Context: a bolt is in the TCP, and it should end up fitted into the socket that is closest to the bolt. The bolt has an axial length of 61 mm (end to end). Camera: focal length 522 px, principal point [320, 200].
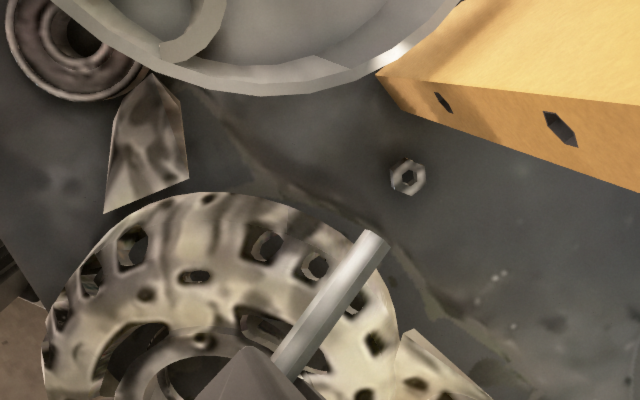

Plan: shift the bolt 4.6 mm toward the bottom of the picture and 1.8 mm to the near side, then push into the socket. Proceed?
Not yet. Tilt the bolt's tail end 15° toward the top of the picture and 12° to the far side, pivoting on its leading end. Then make that move, and guide it straight in.
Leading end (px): [377, 238]
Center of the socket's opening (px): [560, 129]
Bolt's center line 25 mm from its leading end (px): [288, 361]
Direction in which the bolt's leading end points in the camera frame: [0.60, -0.78, 0.16]
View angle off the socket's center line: 71°
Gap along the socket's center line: 33.6 mm
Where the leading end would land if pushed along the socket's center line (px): [537, 110]
